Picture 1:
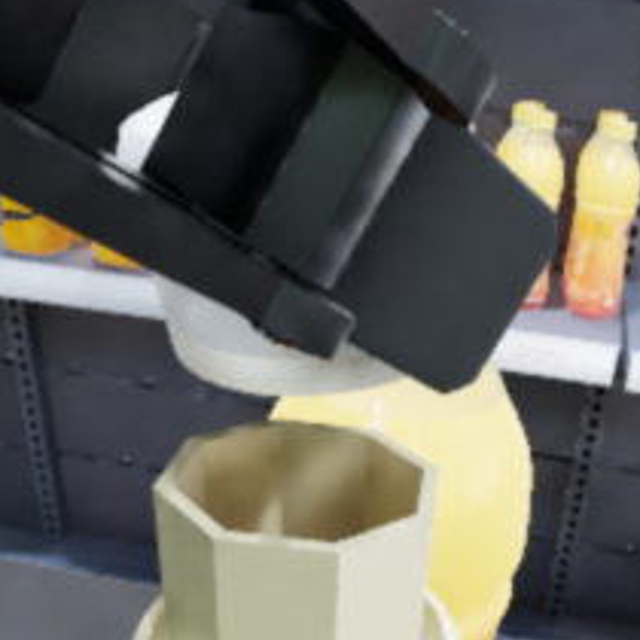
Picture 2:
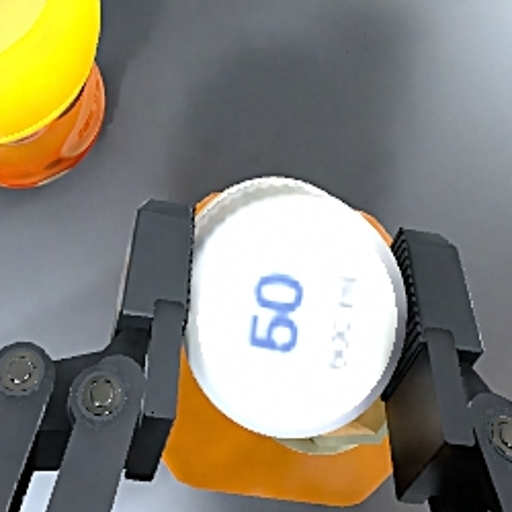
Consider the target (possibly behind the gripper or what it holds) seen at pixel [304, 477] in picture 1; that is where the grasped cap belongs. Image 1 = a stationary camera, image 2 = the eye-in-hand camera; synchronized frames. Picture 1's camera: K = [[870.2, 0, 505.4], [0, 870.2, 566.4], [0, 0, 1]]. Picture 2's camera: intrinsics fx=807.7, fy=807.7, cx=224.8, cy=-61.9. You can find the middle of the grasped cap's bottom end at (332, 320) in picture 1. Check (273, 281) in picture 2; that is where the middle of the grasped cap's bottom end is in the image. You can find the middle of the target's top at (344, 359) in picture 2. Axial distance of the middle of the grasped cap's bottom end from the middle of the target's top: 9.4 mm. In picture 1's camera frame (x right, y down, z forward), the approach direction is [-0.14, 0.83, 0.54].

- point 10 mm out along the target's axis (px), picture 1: (306, 376)
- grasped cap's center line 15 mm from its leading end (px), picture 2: (290, 305)
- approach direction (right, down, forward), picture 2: [-0.12, 0.39, 0.91]
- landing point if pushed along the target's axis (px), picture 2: (263, 281)
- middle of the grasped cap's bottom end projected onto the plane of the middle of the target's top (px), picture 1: (329, 402)
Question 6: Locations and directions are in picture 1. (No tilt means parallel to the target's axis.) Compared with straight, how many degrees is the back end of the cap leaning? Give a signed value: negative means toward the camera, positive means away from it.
-7°
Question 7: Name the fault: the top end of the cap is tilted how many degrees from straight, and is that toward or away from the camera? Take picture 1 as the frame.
7 degrees toward the camera
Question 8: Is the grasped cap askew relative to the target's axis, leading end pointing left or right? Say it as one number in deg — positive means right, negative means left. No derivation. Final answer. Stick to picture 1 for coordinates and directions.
11
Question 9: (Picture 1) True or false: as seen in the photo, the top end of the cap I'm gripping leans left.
True
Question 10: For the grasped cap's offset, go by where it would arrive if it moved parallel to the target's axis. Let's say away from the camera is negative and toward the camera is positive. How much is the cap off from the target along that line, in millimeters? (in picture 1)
-17.9 mm
